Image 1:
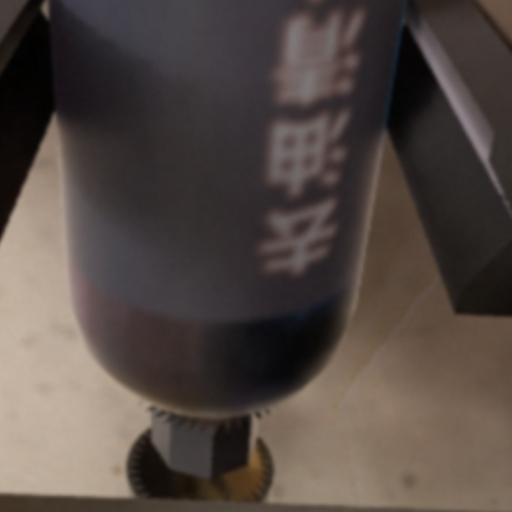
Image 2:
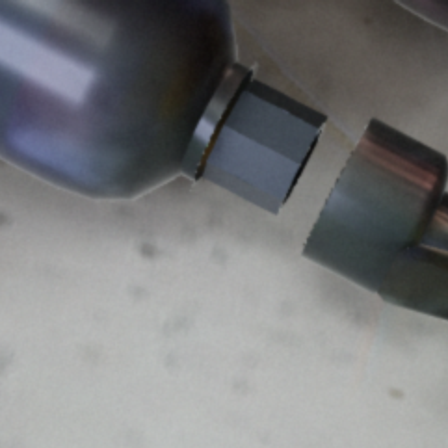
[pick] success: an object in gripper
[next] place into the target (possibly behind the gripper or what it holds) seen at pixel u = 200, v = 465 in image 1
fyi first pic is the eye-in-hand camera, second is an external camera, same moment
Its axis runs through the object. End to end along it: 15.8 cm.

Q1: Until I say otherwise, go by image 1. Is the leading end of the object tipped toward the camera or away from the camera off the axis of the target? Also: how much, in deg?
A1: 0.8 deg toward
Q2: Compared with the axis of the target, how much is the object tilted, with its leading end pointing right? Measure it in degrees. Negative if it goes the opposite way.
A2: -0.1
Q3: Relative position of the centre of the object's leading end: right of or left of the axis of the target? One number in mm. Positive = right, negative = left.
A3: 1
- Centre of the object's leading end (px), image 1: (205, 439)
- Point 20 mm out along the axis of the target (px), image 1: (203, 391)
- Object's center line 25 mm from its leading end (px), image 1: (209, 339)
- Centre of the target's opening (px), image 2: (335, 186)
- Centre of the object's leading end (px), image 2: (302, 166)
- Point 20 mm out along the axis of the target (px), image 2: (241, 136)
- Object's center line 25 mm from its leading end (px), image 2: (183, 105)
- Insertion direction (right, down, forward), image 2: [0.88, 0.46, 0.07]
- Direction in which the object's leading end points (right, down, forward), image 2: [0.89, 0.46, 0.05]
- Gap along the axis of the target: 7 mm
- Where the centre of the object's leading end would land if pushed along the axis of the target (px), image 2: (336, 184)
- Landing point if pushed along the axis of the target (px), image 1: (203, 464)
